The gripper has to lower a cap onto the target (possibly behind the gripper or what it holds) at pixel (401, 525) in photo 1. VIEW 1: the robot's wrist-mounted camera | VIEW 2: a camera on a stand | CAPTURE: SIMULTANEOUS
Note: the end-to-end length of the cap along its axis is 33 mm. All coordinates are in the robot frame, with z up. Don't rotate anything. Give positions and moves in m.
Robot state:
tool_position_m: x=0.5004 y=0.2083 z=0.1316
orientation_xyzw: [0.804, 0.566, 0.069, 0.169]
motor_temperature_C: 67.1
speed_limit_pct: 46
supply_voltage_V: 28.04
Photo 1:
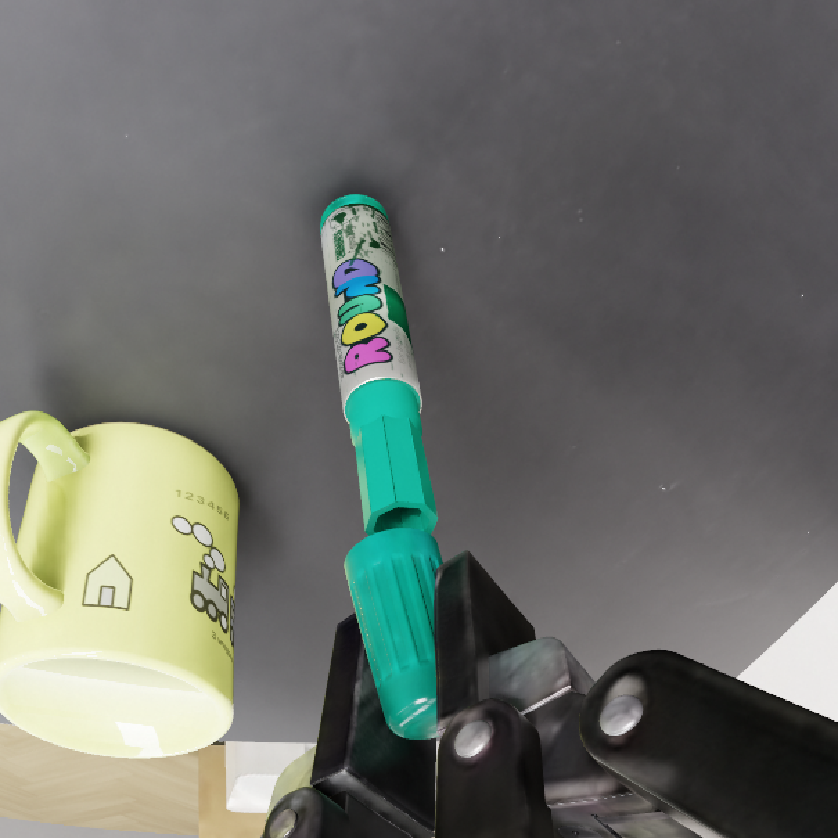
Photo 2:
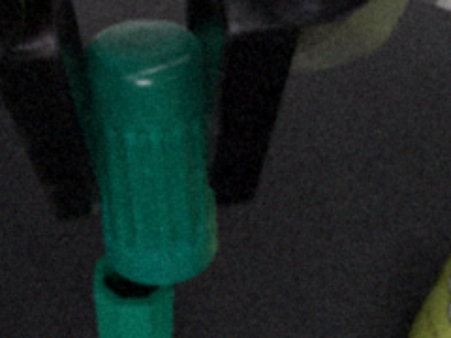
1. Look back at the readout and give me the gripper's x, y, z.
x=0.5004 y=0.2083 z=0.1316
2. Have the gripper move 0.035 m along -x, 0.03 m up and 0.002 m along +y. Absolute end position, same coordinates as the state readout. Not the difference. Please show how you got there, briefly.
Now at x=0.5004 y=0.2083 z=0.1316
Move by x=-0.0350 y=0.0020 z=0.0300
x: 0.5004 - 0.0350 = 0.4654
y: 0.2083 + 0.0020 = 0.2103
z: 0.1316 + 0.0300 = 0.1616
=> x=0.4654 y=0.2103 z=0.1616
